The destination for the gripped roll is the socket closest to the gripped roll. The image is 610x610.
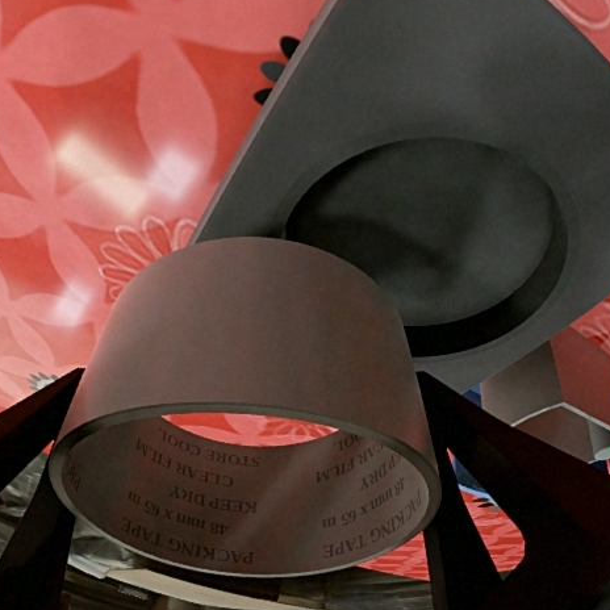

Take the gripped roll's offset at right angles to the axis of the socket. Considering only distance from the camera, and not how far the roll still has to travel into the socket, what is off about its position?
It is too far from the camera
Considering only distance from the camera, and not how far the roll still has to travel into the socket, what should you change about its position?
Move it closer to the camera
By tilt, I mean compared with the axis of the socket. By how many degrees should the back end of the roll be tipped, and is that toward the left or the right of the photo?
8°, toward the left.
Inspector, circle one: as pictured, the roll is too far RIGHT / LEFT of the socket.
Left
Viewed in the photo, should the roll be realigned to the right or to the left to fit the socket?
Right
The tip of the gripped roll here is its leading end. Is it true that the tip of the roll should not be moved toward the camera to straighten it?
No
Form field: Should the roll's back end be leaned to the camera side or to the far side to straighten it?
The back end should be leaned 10° to the far side.
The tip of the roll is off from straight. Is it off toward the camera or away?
away
